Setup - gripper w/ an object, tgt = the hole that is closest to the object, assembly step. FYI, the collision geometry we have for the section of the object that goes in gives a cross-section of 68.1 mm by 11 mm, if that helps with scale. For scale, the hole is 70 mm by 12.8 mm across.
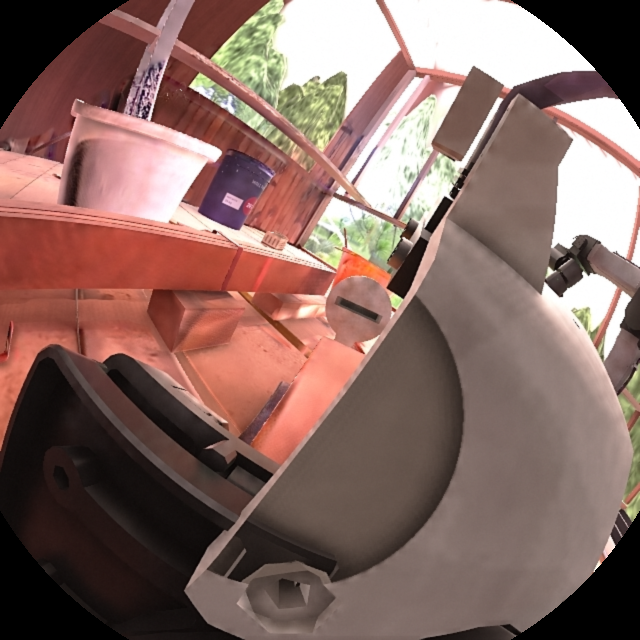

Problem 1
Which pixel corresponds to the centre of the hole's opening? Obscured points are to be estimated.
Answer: (358, 309)
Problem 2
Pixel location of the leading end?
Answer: (351, 353)
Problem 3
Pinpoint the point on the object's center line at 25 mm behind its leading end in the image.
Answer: (349, 364)
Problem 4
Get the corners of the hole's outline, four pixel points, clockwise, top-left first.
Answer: (340, 297), (379, 315), (376, 322), (337, 304)
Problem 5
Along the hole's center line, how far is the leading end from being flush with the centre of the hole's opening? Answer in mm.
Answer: Hard to tell when looking along the axis: about 144 to 187 mm. A look from the side would help.
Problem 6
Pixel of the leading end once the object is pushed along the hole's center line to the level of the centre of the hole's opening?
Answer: (356, 319)
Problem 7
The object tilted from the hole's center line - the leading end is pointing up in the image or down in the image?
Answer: Up
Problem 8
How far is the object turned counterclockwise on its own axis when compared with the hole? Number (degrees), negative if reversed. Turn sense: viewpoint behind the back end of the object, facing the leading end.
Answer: -1
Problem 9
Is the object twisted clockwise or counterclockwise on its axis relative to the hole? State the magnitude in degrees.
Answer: 1° clockwise
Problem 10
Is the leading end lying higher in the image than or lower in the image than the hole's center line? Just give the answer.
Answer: Lower
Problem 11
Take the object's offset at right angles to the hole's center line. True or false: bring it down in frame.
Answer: False
